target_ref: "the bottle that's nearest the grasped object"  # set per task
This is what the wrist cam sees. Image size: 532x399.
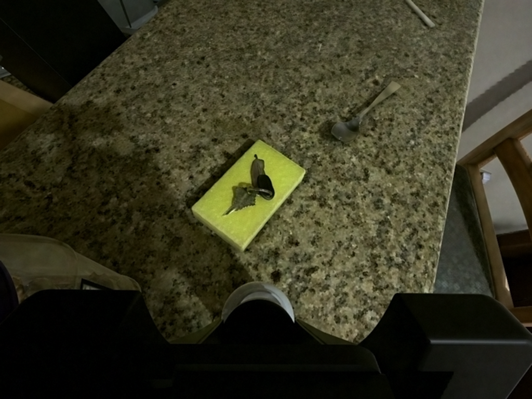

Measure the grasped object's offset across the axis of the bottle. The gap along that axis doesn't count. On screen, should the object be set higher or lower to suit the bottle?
higher

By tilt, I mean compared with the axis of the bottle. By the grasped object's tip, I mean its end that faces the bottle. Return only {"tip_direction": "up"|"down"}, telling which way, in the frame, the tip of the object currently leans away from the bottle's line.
{"tip_direction": "up"}

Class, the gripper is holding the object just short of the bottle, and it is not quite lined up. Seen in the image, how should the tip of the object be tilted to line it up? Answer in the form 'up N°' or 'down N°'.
down 12°

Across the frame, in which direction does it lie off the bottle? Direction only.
left

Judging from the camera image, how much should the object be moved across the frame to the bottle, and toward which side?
1 mm toward the right

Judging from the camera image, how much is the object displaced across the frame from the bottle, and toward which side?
1 mm toward the left
